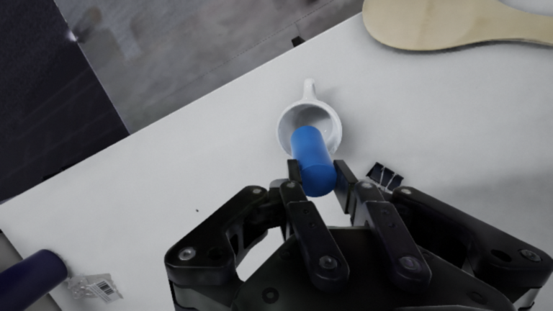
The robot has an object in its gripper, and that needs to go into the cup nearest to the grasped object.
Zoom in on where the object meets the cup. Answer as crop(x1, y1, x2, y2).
crop(250, 90, 370, 210)
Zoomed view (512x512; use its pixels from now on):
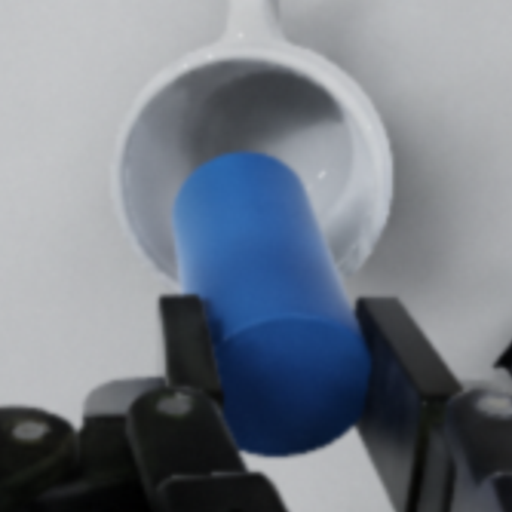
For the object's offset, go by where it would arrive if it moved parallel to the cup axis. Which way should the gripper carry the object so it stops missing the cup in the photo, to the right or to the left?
It should carry it to the left.
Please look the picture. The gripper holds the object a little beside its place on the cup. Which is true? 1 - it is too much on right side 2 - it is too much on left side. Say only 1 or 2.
1
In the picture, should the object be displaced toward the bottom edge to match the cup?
No
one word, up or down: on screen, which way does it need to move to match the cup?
up
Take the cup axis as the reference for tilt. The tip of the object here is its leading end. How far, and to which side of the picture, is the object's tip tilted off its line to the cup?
17° to the left
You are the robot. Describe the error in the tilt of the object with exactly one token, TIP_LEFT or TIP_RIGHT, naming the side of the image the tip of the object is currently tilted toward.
TIP_LEFT
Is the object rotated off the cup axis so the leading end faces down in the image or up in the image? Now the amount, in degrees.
12° up
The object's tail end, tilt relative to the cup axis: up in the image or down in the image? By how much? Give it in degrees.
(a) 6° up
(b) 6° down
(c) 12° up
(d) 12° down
d
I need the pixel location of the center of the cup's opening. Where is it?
(243, 189)
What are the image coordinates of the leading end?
(240, 213)
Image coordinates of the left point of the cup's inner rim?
(121, 180)
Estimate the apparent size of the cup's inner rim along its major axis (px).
253
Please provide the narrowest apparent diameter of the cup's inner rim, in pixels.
244
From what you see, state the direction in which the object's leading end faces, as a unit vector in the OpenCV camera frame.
[-0.01, -0.52, 0.85]
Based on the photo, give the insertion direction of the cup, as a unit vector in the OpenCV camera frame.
[0.29, -0.33, 0.90]
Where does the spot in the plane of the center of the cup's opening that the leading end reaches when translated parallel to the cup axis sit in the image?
(248, 201)
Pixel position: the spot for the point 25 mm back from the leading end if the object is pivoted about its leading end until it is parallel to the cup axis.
(217, 248)
